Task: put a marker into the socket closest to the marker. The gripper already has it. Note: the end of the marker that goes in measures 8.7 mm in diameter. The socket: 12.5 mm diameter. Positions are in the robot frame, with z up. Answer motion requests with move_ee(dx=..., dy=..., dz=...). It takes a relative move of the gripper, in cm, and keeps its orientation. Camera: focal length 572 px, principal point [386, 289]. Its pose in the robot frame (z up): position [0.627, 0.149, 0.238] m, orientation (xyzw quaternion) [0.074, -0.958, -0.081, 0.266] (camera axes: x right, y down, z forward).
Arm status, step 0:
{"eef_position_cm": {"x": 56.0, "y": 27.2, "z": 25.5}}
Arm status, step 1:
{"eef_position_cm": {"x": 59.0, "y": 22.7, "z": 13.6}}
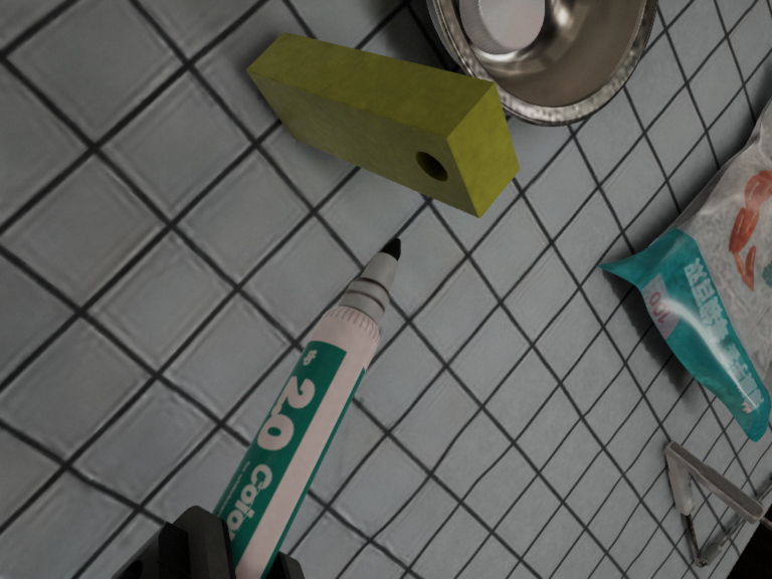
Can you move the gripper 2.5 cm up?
move_ee(dx=0.0, dy=0.0, dz=2.5)
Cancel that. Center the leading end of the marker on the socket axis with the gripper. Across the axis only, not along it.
move_ee(dx=0.1, dy=-0.1, dz=-1.1)
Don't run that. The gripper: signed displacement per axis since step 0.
{"x": 3.0, "y": -4.5, "z": -11.9}
